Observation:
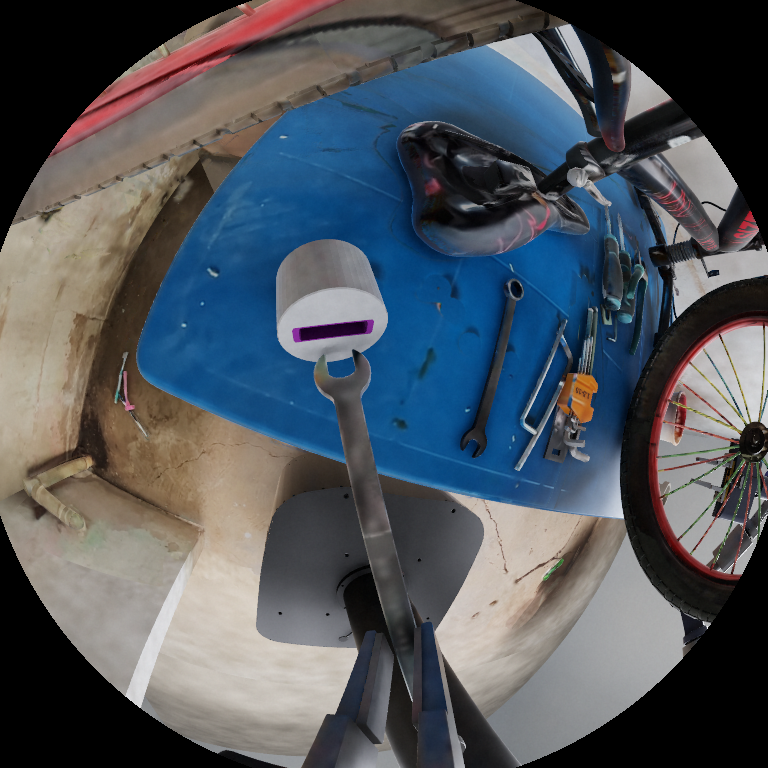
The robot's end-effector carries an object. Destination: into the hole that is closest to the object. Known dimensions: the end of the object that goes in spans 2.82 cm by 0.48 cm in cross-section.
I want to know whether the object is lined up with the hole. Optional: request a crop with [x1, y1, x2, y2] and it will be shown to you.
[170, 260, 440, 530]
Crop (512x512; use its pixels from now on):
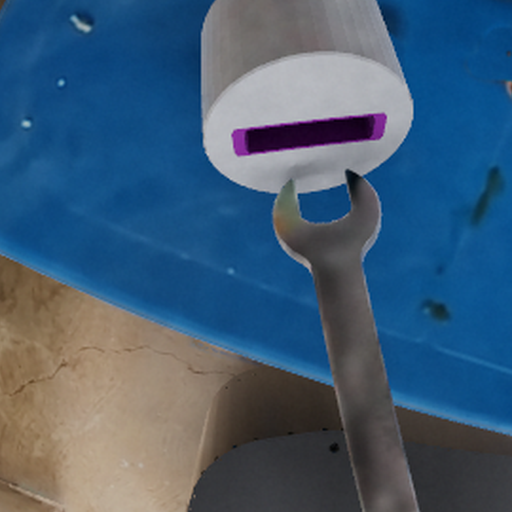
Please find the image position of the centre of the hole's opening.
[310, 134]
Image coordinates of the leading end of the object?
[319, 176]
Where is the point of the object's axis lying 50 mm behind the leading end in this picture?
[355, 356]
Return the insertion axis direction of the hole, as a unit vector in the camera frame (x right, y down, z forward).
[-0.25, -0.86, 0.44]
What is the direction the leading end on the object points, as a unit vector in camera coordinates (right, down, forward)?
[-0.23, -0.88, 0.43]
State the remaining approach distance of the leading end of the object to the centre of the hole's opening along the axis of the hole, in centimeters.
0.17 cm
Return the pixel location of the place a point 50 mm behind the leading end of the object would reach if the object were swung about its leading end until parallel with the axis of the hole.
[358, 354]
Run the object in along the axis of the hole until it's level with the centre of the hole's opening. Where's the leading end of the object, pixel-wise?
[318, 171]
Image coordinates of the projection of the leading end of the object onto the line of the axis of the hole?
[311, 139]
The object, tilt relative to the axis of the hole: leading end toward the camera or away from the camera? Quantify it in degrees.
Toward, 1°
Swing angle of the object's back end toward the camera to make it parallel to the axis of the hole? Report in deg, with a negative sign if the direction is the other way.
1
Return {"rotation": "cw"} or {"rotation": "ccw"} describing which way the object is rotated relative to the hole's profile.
{"rotation": "ccw"}
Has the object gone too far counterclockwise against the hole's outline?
Yes
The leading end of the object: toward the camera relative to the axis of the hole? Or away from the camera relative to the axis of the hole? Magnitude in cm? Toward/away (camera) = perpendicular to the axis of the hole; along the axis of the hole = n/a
Away, 1.66 cm
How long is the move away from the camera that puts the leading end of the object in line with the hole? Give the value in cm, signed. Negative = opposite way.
-1.66
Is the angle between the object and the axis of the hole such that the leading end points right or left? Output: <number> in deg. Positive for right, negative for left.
1
